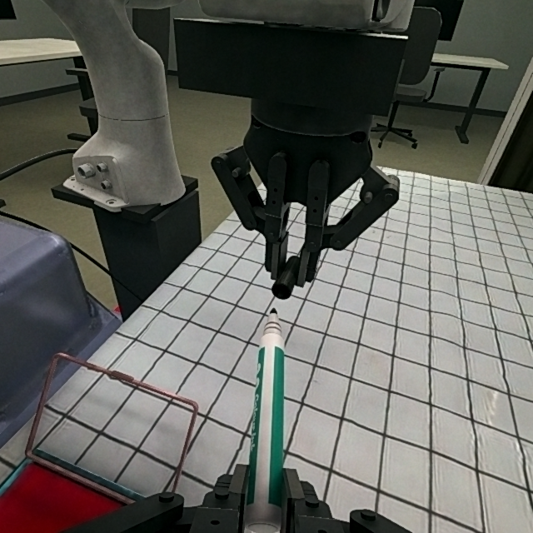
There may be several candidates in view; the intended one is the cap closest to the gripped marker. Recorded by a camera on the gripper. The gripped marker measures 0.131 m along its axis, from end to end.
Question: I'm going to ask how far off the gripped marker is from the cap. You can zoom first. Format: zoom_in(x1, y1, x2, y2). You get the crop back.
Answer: zoom_in(220, 230, 320, 330)
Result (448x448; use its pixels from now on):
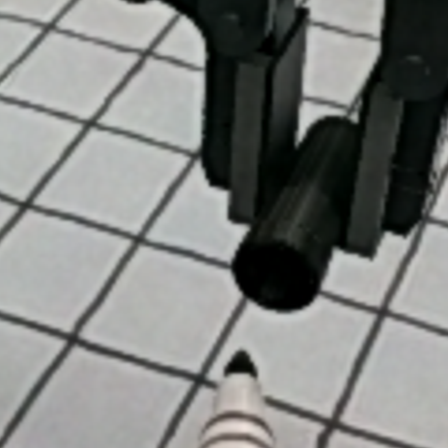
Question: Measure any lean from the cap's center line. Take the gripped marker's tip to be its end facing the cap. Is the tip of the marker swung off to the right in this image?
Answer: No.
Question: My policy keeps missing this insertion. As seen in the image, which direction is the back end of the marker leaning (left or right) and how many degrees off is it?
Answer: Right, 15.7 degrees
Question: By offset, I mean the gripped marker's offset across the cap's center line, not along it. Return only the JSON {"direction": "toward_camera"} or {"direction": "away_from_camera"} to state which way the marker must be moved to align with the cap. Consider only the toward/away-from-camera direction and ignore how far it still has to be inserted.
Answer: {"direction": "away_from_camera"}
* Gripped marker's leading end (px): [241, 352]
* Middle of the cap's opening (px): [274, 277]
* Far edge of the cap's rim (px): [262, 302]
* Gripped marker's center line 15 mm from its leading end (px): [238, 420]
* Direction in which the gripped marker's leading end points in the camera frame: [0.05, -0.61, 0.79]
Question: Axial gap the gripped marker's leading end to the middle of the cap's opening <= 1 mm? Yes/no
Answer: No
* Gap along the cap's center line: 22.3 mm
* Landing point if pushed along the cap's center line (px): [281, 269]
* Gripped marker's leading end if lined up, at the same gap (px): [234, 360]
